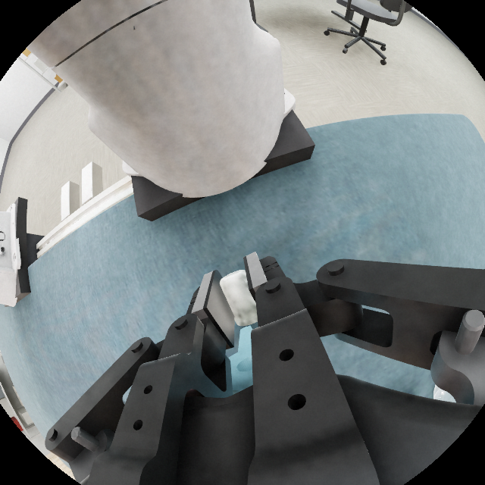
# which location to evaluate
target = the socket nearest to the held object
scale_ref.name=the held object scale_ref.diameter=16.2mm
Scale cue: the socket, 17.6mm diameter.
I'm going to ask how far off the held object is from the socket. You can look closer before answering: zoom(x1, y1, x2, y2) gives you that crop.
zoom(190, 230, 360, 400)
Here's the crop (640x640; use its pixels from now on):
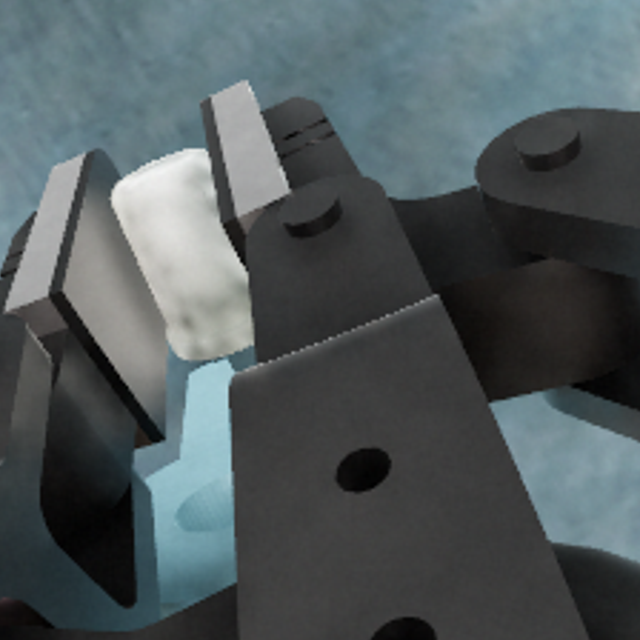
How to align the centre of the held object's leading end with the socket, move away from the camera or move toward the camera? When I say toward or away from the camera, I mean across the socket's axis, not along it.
Away
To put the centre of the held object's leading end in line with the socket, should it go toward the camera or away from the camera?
Away
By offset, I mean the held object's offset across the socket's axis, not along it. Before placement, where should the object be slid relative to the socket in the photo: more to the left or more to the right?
It should be slid more to the left.
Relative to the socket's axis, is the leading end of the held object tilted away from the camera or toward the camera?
Away
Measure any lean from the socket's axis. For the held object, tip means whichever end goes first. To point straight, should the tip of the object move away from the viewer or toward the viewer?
toward
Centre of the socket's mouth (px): (233, 496)
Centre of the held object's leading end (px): (232, 326)
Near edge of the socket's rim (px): (242, 521)
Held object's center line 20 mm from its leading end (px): (167, 190)
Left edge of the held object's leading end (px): (175, 353)
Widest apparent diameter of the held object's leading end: 126 px
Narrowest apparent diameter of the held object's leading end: 48 px
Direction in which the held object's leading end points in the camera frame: [0.41, 0.91, 0.04]
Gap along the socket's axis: 23.5 mm
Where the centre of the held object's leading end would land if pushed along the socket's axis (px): (301, 475)
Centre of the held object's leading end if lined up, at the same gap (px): (162, 351)
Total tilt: 11°
